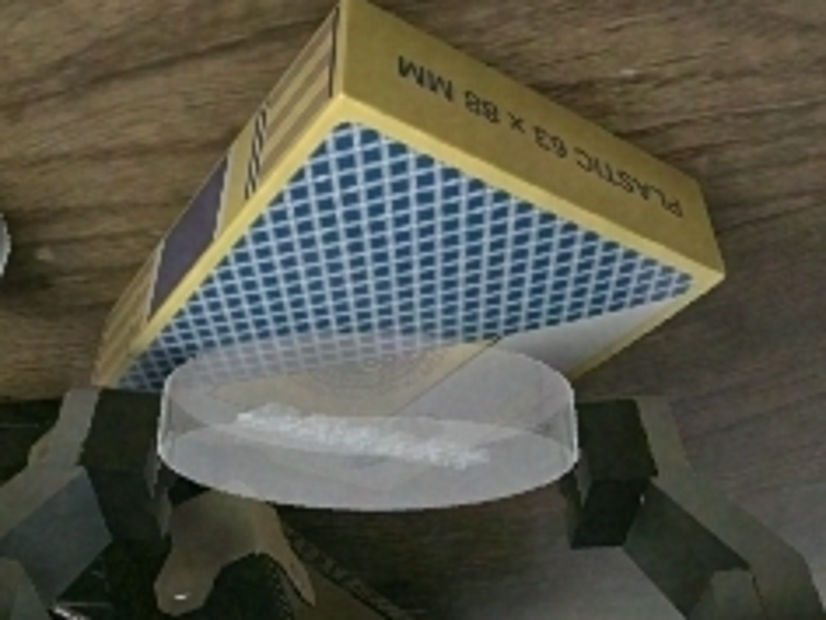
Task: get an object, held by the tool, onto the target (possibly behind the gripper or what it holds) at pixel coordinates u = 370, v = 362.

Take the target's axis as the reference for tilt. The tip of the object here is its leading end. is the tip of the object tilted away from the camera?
no
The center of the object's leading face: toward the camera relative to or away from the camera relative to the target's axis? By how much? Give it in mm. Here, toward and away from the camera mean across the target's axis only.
0.8 mm toward
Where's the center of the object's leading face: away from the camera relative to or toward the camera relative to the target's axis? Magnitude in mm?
0.8 mm toward
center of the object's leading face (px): (368, 406)
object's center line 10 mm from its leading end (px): (367, 471)
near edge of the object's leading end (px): (369, 330)
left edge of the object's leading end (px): (168, 398)
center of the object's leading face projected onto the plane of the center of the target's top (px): (368, 359)
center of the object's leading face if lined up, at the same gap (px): (370, 409)
